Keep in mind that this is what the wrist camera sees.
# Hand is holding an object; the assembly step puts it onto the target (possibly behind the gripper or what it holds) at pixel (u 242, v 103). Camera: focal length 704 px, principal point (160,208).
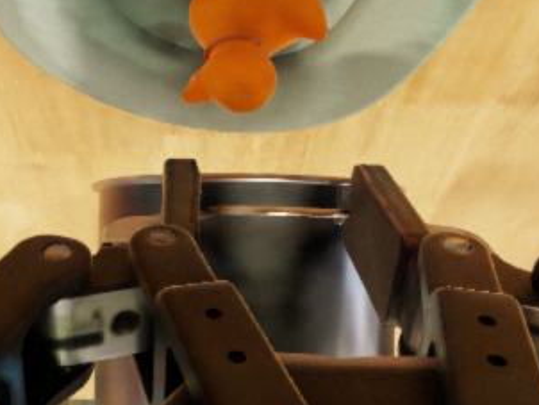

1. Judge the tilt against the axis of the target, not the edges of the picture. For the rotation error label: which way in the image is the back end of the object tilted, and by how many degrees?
Left, 2°
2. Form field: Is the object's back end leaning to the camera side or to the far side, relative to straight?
The back end leans 26° to the far side.
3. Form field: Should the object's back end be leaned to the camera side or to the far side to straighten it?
The back end should be leaned 26° to the camera side.
